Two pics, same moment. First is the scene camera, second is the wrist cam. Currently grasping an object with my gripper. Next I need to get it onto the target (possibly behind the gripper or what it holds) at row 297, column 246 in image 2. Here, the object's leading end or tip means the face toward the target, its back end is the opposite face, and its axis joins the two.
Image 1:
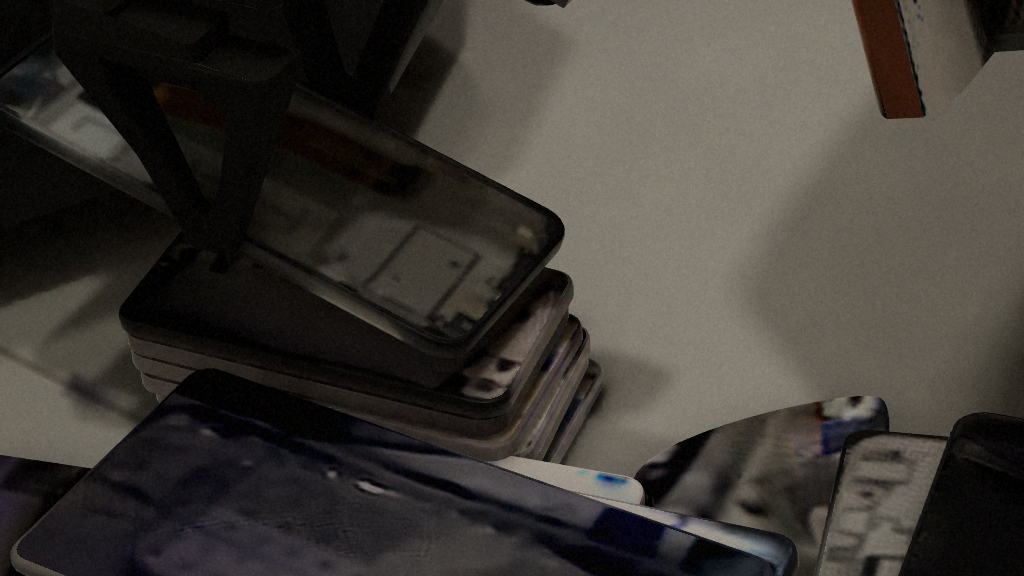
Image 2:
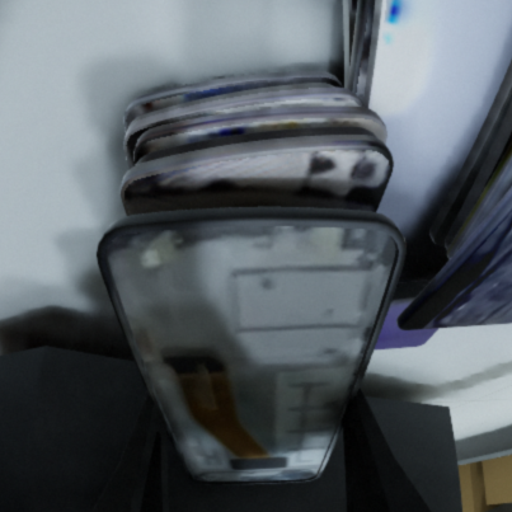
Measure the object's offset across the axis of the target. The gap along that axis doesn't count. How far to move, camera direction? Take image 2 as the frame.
21.0 mm toward the camera.

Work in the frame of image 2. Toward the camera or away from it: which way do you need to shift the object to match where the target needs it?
Toward

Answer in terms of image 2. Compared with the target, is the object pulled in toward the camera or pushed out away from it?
Pushed out

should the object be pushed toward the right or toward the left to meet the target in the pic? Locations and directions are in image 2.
toward the left

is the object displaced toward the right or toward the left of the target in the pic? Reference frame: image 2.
toward the right

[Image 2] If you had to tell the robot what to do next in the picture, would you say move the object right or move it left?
I'd say move it left.

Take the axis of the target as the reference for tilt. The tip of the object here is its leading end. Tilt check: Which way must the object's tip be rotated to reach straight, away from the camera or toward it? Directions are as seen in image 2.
The tip must be rotated 19° toward the camera.

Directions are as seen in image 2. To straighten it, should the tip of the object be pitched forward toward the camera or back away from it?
The tip should be pitched forward toward the camera.

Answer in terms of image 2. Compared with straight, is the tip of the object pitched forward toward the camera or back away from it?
The tip is pitched back away from the camera.
